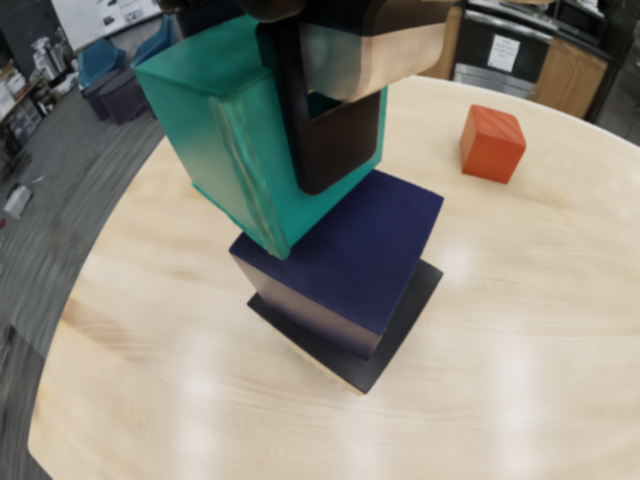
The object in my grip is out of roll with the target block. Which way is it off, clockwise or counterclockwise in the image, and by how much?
Clockwise, by 10.2°.
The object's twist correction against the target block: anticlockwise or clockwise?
The twist correction is anticlockwise.
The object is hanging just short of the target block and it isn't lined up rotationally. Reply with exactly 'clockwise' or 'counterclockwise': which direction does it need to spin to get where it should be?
counterclockwise
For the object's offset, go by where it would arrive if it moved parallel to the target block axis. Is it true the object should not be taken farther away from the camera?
Yes
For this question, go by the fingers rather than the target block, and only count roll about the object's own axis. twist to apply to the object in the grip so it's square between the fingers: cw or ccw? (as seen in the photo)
cw
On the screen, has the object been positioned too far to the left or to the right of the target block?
It has been positioned too far to the left.
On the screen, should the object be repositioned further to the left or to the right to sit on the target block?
It should be repositioned further to the right.
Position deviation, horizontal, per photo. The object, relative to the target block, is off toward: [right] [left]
Left
